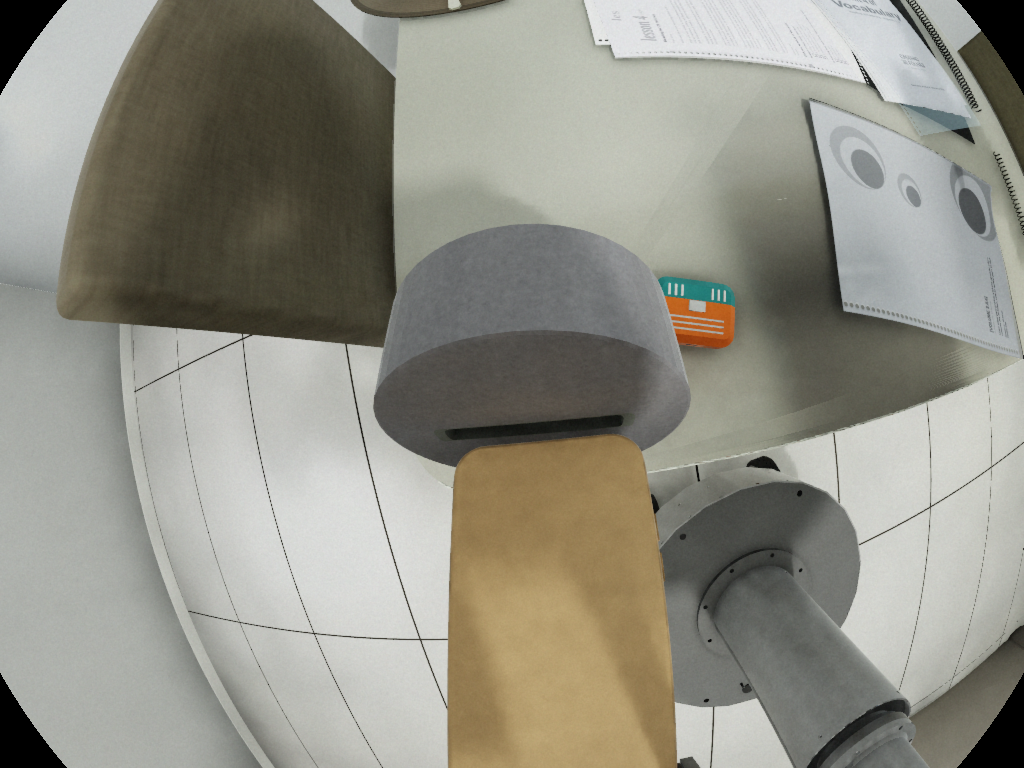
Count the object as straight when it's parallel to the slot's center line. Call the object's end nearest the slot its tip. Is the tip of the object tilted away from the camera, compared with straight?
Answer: Yes
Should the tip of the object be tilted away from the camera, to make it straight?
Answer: No
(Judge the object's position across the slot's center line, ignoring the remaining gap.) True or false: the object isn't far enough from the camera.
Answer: True
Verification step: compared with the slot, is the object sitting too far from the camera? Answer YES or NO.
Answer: NO
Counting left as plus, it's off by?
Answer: -5.6 mm
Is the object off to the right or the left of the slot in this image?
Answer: The right
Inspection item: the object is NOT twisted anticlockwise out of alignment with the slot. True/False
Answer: True
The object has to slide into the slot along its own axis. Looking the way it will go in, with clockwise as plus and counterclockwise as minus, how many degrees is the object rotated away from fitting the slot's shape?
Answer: +2°
